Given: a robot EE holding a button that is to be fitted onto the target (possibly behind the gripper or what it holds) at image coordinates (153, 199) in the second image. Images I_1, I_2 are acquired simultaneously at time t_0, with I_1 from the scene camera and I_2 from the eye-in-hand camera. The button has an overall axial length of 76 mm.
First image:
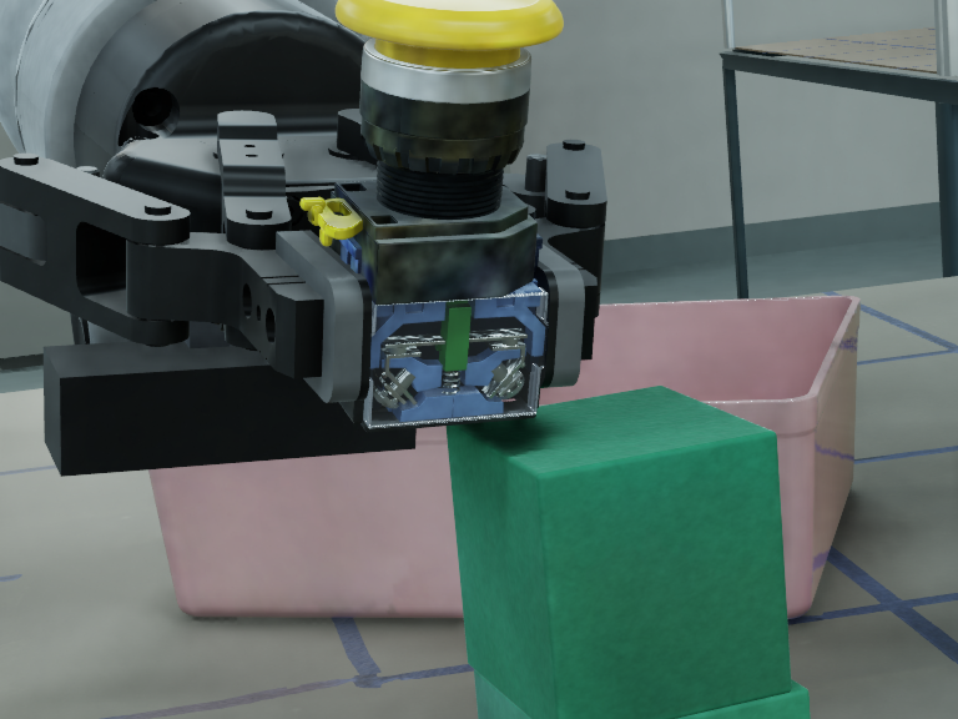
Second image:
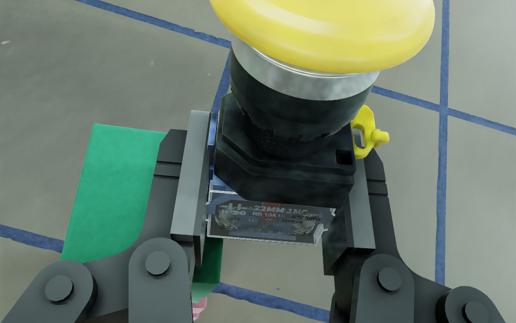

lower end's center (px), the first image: (430, 397)
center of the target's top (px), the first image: (604, 425)
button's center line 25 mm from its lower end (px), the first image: (437, 268)
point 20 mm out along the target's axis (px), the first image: (597, 321)
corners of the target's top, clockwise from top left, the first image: (443, 421), (663, 384), (779, 430), (537, 474)
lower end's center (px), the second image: (262, 203)
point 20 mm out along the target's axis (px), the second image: (150, 177)
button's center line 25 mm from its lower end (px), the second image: (275, 154)
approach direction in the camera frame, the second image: [-0.19, 0.39, 0.90]
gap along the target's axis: 10.7 mm
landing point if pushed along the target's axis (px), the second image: (256, 212)
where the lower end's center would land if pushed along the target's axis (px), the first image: (435, 454)

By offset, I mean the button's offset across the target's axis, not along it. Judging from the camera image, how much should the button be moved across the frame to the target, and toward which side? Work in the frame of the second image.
33.4 mm toward the left

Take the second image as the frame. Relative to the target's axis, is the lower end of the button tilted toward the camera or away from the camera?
toward

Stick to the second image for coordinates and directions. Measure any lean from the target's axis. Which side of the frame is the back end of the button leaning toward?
Left

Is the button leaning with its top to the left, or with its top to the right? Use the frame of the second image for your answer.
Top to the left

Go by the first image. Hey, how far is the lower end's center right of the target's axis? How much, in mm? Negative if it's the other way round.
-31.8

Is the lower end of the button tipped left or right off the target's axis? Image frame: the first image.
left

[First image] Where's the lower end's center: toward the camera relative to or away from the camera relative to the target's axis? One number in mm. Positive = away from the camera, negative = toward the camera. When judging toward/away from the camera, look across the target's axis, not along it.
-10.8

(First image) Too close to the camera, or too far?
Too close.
